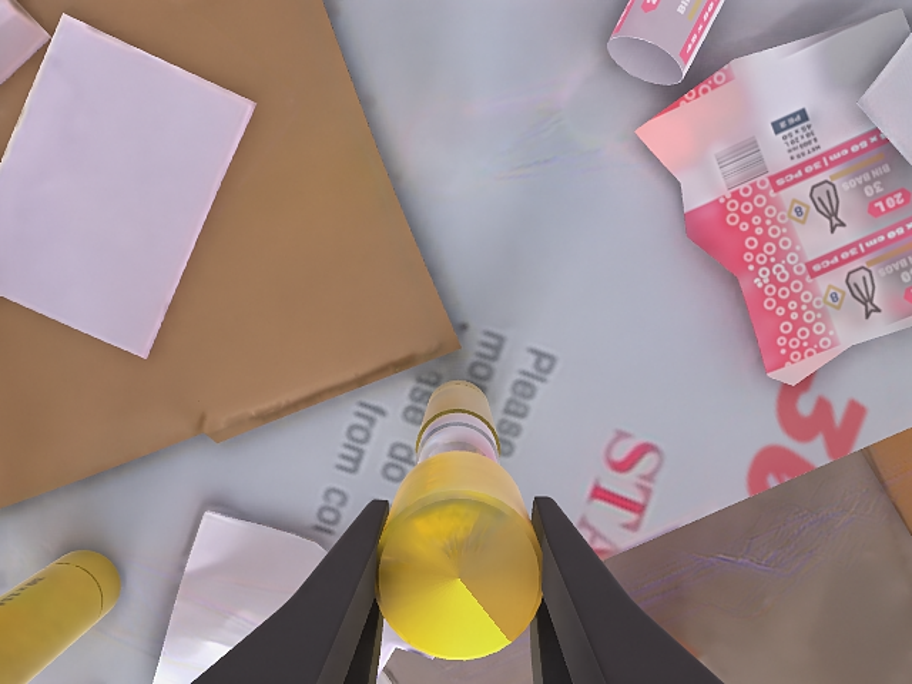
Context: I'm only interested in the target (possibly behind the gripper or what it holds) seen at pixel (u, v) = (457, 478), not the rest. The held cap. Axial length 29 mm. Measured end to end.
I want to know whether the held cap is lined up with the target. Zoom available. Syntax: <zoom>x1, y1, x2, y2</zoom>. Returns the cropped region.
<zoom>370, 400, 610, 640</zoom>
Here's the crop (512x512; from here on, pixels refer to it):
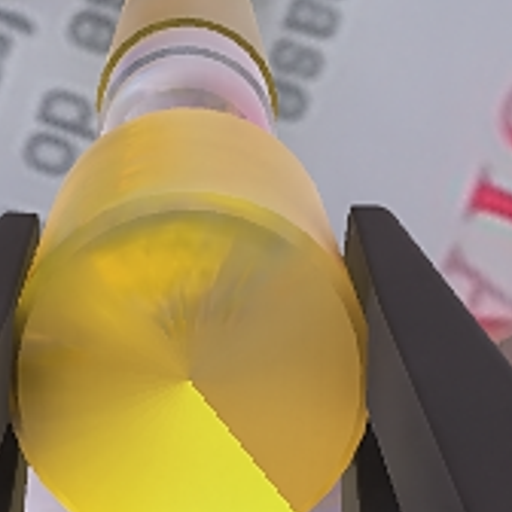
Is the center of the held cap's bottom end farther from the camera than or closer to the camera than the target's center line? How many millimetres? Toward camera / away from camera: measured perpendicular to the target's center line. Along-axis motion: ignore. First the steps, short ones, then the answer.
Leading end at [187, 249], target at [185, 167]
Gap along the axis ≈ 32.2 mm
Pushed straight on, it lands at [188, 154]
Its miss has a component of 13.1 px closer to the camera
Scale that way ≈ 8.63 px/mm
Offset = 13.1 / 8.63 = 1.5 mm
Answer: 1.5 mm closer
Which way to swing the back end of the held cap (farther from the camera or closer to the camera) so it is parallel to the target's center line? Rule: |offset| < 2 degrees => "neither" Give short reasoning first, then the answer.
Leading end at [187, 249]
20 mm back along its center line: [188, 331]
If it were straight, that would be at [186, 337]
The difference has a component of 6.2 px closer to the camera
At about 12.93 px/mm, that's 6.2 / 12.93 = 0.5 mm
Its back end leans asin(0.5 / 20) = 1° that way, so its leading end points farther from the camera
Answer: neither
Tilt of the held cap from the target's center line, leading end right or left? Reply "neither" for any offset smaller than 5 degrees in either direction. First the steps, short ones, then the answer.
Leading end at [187, 249]
20 mm back along its center line: [188, 331]
If it were straight, that would be at [186, 337]
The difference has a component of 1.6 px right
At about 13.22 px/mm, that's 1.6 / 13.22 = 0.1 mm
Its back end leans asin(0.1 / 20) = 0° that way
Answer: neither
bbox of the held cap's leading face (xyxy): [45, 108, 329, 389]
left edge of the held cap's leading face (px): [45, 247]
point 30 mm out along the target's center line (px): [184, 257]
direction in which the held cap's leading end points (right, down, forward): [0.00, -0.03, 1.00]
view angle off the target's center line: 16 degrees
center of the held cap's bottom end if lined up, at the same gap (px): [183, 265]
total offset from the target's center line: 1.5 mm
